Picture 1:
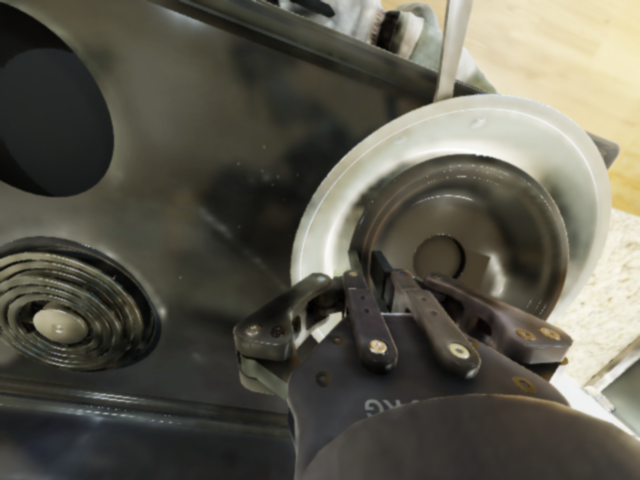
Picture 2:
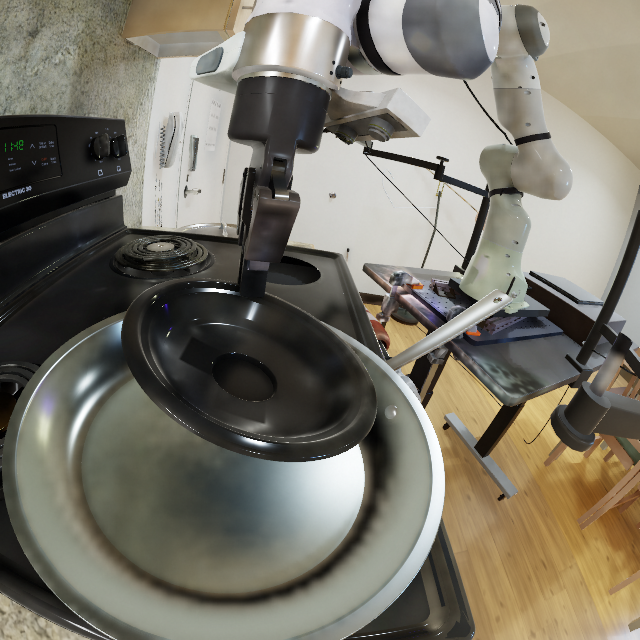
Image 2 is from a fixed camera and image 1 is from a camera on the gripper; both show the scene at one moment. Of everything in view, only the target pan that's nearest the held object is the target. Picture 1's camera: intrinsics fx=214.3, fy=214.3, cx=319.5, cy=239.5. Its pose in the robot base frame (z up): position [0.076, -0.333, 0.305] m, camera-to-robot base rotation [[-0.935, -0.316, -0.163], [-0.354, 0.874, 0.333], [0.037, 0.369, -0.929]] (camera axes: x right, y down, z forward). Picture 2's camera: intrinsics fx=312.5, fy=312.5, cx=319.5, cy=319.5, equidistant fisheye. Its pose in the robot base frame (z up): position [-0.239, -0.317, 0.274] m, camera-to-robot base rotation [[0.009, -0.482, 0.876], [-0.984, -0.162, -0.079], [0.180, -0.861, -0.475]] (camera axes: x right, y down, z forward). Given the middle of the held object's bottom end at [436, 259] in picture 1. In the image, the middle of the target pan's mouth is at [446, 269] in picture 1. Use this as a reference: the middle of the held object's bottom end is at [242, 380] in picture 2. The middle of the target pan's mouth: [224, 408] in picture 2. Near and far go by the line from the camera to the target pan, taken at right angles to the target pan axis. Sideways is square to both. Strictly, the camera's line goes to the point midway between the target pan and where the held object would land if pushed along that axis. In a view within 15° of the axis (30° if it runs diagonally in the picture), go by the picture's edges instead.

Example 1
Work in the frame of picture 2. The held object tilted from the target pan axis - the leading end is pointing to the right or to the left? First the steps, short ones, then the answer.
Leading end at [242, 380]
30 mm back along its center line: [256, 347]
If it were straight, that would be at [244, 346]
The difference has a component of 11.9 px to the right
At about 1.48 px/mm, that's 11.9 / 1.48 = 8.0 mm
Its rear end leans asin(8.0 / 30) = 15° that way, so its leading end points to the left
Answer: left
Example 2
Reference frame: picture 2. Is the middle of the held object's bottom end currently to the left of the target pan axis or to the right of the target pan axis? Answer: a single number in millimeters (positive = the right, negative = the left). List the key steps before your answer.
Leading end at [242, 380], target pan at [224, 408]
Gap along the axis ≈ 8.5 mm
Pushed straight in, it lands at [242, 389]
Its miss has a component of 17.9 px to the right
Scale that way ≈ 1.39 px/mm
Offset = 17.9 / 1.39 = 12.9 mm
Answer: +12.9
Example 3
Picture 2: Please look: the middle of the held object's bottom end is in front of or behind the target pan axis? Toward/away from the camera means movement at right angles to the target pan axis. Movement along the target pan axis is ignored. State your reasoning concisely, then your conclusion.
Picture 2: leading end at [242, 380], target pan at [224, 408]
Picture 1: leading end at [436, 259], target pan at [446, 269]
Let g be the gap along the axis, d the offset away from picture 2's camera, and s the offset to the right in picture 2
s ≈ 12.9 mm
In picture 2 it looks 20.2 mm out along the axis: 0.69 g + 0.72 d - 0.03 s = 20.2
In picture 1 it looks -11.9 mm out along the axis: 0.68 g - 0.63 d - 0.37 s = -11.9
Solving: g = 8.5 mm, d = 20.5 mm
Answer: behind
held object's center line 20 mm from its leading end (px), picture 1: [449, 264]
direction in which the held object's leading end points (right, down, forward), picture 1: [-0.05, -0.11, 0.99]
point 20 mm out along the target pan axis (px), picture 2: [224, 387]
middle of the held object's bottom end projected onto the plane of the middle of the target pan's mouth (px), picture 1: [431, 256]
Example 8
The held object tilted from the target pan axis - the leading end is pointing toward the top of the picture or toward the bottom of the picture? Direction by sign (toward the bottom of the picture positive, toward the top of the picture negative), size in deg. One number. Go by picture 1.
+13
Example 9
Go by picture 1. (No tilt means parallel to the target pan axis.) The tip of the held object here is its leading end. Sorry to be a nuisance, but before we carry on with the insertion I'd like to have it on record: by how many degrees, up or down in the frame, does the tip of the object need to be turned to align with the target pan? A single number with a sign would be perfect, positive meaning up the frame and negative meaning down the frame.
+13°
